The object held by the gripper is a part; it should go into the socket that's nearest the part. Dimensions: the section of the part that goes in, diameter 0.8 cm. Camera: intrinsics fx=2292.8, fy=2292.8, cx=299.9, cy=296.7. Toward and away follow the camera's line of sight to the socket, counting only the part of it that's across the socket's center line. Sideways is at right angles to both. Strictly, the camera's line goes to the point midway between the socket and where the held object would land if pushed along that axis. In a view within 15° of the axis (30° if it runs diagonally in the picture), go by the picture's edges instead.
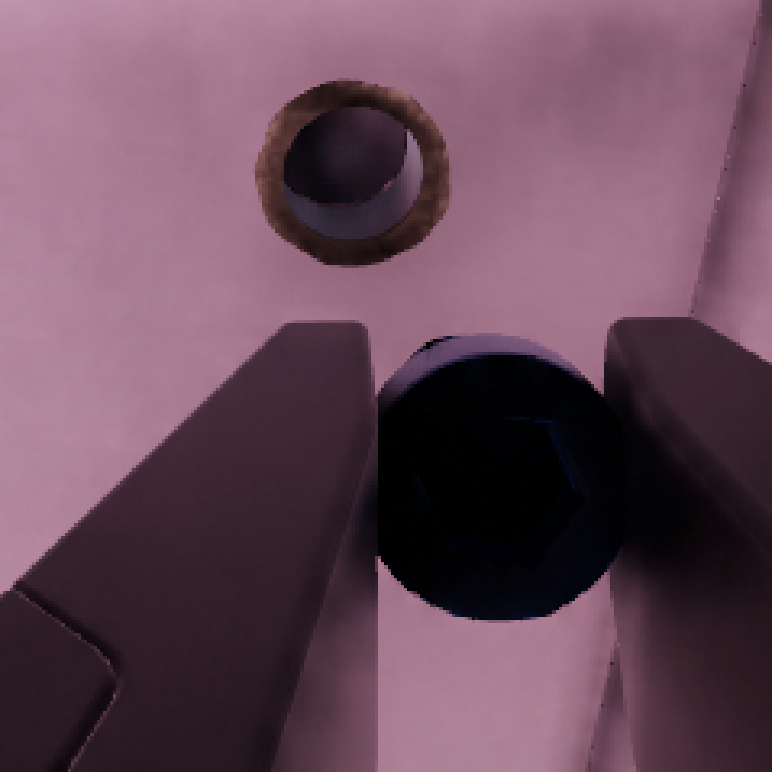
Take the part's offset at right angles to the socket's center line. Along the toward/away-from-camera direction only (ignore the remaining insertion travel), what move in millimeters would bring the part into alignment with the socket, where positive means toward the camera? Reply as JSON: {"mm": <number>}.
{"mm": 8.5}
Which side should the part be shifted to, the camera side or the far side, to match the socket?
The camera side, 8.5 mm.
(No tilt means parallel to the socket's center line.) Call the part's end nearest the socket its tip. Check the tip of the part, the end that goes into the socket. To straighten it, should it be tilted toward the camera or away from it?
Toward the camera
